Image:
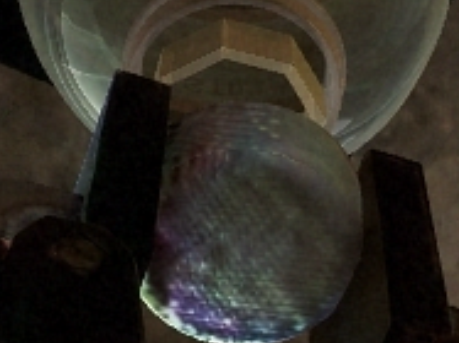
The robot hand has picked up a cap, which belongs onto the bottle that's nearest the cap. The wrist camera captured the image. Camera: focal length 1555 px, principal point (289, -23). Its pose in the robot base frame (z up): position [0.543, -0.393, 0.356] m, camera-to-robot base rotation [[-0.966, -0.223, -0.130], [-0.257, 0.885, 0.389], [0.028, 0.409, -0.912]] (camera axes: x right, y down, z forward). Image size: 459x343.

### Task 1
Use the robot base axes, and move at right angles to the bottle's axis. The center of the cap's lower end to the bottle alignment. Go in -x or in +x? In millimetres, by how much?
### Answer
+x, 2.8 mm
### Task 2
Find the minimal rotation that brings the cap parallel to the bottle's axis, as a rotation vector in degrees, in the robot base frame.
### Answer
[1, -1, 0]
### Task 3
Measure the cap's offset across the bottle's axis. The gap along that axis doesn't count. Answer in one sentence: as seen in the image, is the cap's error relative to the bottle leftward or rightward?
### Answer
Its error is rightward.
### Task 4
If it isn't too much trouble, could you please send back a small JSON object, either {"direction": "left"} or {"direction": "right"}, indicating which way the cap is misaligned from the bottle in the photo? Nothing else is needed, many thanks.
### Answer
{"direction": "right"}
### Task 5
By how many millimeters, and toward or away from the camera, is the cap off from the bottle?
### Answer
6.6 mm away from the camera.
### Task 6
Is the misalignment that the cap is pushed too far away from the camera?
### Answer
Yes
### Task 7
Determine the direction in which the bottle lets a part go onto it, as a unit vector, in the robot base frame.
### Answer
[0.00, 0.00, -1.00]
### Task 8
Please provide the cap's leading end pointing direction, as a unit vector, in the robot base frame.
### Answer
[-0.02, -0.01, -1.00]
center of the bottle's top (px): (233, 129)
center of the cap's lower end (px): (244, 201)
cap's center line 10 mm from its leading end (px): (242, 251)
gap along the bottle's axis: 5.1 mm
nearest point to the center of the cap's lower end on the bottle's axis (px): (233, 152)
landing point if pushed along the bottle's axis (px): (244, 178)
